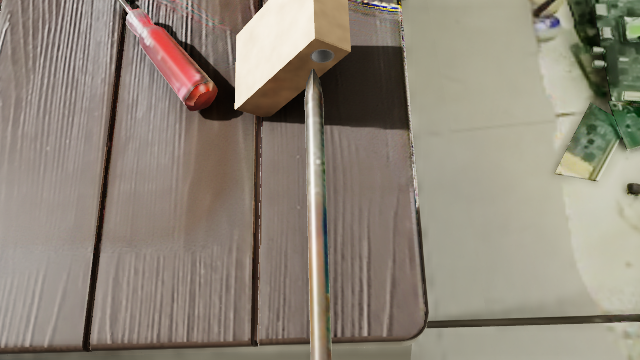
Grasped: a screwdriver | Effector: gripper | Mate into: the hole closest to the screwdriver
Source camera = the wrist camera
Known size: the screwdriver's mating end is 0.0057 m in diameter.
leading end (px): [313, 69]
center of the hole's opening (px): [322, 56]
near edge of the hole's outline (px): [322, 49]
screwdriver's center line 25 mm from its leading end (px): [315, 144]
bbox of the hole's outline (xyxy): [311, 49, 332, 62]
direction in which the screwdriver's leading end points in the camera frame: [-0.03, -0.95, 0.30]
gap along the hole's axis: 6 mm
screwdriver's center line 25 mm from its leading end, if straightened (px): [315, 141]
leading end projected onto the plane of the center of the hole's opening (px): [312, 53]
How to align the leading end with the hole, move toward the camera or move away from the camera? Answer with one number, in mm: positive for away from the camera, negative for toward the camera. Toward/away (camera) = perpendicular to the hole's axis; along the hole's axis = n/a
2
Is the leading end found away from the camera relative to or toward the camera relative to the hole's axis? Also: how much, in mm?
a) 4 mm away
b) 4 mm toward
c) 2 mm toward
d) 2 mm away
c
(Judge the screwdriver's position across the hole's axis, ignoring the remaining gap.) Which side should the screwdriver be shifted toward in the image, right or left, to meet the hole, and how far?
Right, 3 mm
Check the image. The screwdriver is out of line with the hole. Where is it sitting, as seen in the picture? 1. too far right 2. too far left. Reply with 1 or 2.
2
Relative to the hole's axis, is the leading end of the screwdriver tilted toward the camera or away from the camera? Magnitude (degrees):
toward, 5°
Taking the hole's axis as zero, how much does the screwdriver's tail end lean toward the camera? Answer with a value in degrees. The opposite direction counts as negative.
-5
